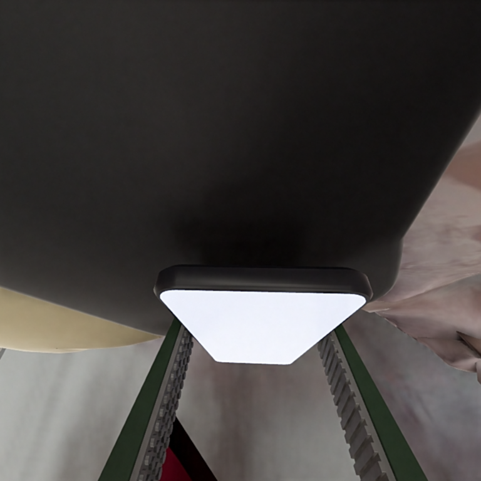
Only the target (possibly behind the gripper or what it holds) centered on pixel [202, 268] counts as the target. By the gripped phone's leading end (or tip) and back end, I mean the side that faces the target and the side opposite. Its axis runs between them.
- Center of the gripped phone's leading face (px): (254, 330)
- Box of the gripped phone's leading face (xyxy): [152, 261, 374, 353]
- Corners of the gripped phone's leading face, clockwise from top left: (152, 261), (374, 264), (290, 353), (216, 351)
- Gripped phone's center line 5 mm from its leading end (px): (254, 338)
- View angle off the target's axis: 60°
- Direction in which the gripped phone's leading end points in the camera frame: [0.04, -0.80, 0.60]
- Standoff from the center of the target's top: 36.4 mm
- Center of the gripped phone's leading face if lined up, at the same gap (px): (196, 324)
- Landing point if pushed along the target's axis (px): (251, 277)

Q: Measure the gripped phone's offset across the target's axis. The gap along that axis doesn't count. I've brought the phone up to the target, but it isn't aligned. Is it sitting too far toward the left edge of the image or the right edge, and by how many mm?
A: The right edge, 34.7 mm

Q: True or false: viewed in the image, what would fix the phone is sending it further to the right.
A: False

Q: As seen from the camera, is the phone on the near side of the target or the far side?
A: far

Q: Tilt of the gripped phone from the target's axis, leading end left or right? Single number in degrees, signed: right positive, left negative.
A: 3

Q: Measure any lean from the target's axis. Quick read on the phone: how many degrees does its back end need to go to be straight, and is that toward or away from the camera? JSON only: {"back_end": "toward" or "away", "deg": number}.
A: {"back_end": "toward", "deg": 2}

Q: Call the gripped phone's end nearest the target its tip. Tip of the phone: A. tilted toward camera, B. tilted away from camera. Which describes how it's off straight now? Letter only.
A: A
